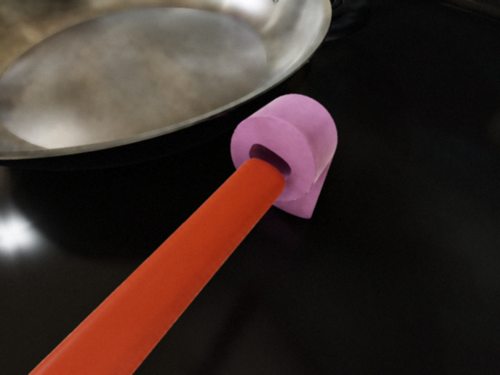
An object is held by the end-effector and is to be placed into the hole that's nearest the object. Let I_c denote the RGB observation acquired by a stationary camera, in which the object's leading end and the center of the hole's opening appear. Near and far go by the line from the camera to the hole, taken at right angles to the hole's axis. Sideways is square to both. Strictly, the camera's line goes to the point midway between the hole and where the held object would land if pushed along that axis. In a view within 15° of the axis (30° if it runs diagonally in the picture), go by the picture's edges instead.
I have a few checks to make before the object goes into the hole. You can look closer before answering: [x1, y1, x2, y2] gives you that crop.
[160, 130, 310, 280]
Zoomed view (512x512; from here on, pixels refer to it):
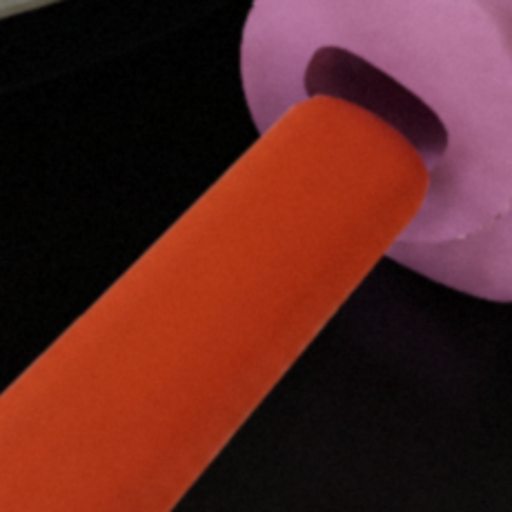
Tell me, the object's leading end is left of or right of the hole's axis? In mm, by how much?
2.1 mm right
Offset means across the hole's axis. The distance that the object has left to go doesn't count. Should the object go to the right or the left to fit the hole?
It should go to the left.
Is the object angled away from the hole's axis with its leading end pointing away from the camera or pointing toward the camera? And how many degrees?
3° toward
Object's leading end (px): [378, 133]
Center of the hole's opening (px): [373, 110]
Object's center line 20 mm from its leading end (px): [271, 251]
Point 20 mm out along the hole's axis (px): [271, 213]
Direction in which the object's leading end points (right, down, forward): [0.54, -0.57, 0.62]
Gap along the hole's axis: 2.8 mm
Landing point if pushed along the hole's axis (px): [391, 121]
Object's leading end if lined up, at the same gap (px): [361, 122]
